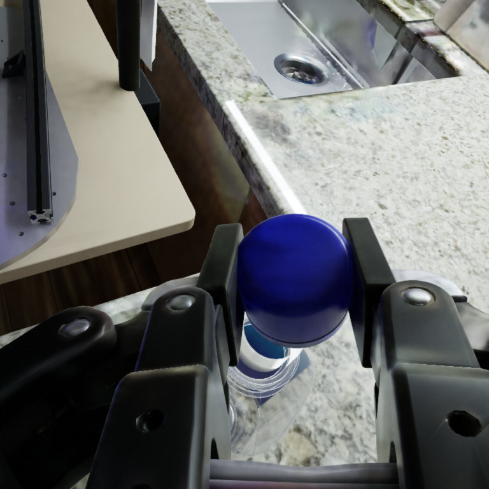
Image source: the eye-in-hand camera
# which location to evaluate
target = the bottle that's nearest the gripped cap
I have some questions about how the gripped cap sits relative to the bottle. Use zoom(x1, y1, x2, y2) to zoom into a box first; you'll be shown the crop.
zoom(150, 230, 380, 460)
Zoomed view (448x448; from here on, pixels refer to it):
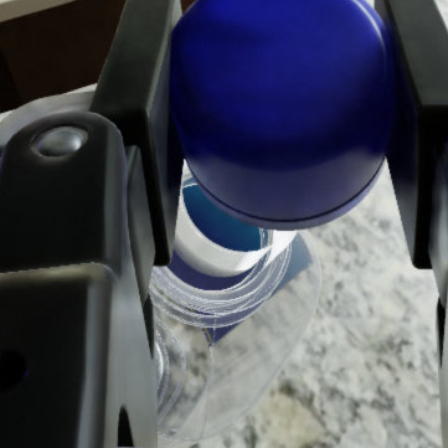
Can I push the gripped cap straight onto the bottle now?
Not yet. Swing the gripped cap's upper end 21 deg right, pivoting on its bottom. Shift the gripped cap 2 mm right and 2 mm up in the image. Then push it straight on.
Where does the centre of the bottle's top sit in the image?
(239, 194)
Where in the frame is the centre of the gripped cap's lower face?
(283, 132)
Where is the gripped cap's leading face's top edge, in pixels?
(276, 47)
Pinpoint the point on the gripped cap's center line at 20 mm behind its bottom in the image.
(276, 64)
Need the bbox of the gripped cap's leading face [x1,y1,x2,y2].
[183, 46, 388, 232]
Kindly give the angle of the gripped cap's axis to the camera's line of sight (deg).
26 deg
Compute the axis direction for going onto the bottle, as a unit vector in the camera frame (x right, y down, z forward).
[-0.21, 0.55, 0.81]
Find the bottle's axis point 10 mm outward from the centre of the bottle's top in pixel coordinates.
(254, 172)
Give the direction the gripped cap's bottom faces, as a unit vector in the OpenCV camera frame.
[0.15, 0.56, 0.82]
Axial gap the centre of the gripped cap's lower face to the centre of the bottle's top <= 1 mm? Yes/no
no
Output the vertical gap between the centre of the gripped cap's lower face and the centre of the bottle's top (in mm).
31 mm
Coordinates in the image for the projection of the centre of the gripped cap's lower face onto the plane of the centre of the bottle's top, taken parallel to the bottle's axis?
(230, 205)
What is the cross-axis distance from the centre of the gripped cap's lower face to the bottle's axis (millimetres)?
3 mm
